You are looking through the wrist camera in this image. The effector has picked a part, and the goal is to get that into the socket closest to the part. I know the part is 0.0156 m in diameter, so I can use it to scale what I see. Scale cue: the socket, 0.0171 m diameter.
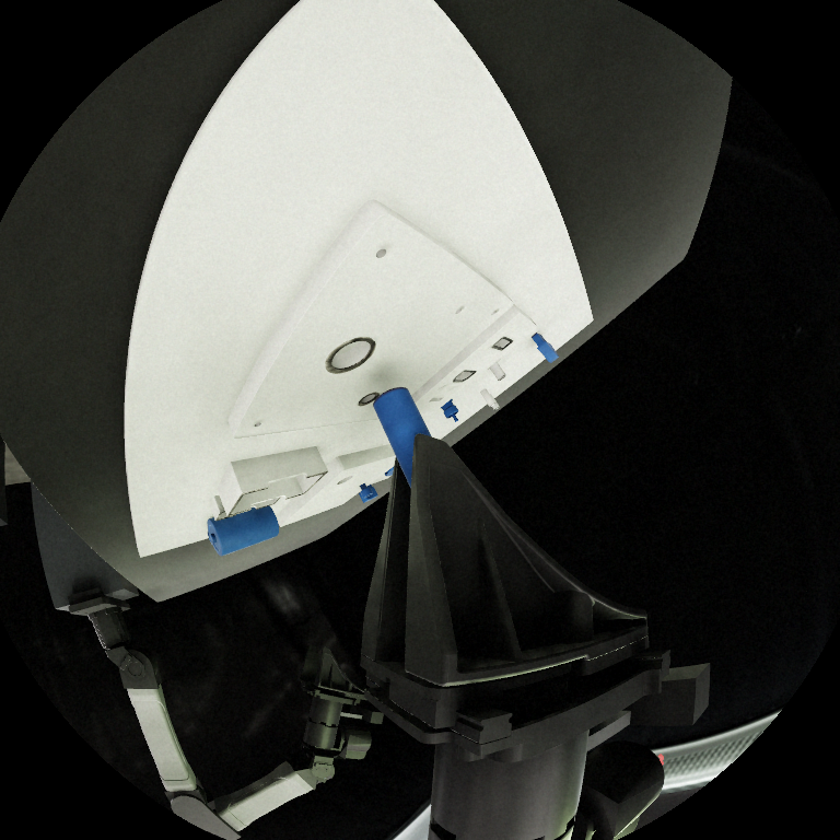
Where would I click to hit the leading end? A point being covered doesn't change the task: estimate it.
(390, 397)
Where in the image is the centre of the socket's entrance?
(351, 355)
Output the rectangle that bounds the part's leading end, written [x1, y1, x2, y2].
[372, 386, 408, 407]
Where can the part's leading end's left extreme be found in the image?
(372, 405)
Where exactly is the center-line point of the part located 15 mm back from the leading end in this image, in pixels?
(405, 429)
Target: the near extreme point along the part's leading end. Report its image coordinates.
(386, 390)
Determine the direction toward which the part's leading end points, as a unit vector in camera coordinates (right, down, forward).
[-0.43, -0.85, 0.30]
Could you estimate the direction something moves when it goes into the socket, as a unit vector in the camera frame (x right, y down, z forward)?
[-0.50, -0.83, 0.25]
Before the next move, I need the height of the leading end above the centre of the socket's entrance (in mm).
20
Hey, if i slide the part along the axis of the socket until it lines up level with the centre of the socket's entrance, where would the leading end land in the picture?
(368, 359)
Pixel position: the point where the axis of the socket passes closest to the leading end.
(374, 396)
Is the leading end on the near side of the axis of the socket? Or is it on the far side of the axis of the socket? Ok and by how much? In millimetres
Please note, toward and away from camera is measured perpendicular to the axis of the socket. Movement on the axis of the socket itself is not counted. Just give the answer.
9 mm to the far side
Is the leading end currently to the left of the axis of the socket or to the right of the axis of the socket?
Right
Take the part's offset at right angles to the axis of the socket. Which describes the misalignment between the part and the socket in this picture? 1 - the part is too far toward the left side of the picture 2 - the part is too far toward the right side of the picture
2
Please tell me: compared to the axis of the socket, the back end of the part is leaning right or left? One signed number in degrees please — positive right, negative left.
-5
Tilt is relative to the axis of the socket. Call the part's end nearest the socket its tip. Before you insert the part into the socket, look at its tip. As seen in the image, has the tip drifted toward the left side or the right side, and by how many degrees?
The right side, 5 degrees
